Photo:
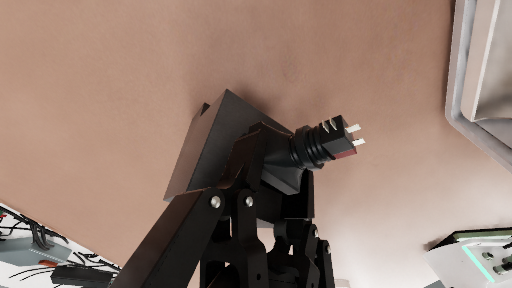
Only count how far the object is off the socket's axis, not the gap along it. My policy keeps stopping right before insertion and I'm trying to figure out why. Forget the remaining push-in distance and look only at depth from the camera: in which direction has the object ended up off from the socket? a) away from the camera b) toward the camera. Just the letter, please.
b

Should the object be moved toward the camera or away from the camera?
away from the camera

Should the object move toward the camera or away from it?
away

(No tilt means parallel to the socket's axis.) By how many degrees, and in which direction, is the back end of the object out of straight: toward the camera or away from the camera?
13.7°, away from the camera

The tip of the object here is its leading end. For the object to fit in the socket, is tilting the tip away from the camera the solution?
Yes
